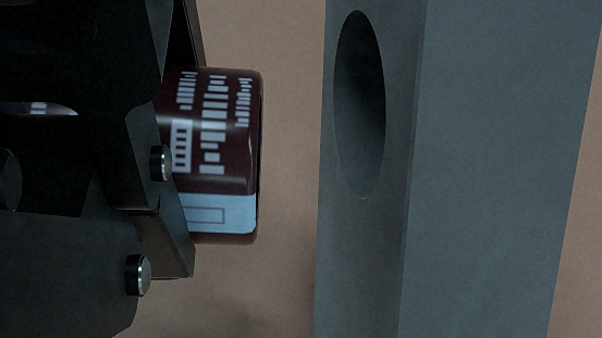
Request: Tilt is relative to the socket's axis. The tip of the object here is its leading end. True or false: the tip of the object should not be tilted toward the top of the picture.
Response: False

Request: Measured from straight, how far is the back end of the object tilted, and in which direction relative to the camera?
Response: 12°, away from the camera

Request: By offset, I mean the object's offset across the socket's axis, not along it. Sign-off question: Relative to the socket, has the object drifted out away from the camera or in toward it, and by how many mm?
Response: In toward the camera, 7 mm

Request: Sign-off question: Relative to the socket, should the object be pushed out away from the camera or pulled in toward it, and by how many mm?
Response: Out away from the camera, 7 mm

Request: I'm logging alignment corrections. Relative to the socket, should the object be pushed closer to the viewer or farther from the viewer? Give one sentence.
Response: It should be pushed farther from the viewer.

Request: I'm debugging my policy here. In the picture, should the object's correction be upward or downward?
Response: Upward
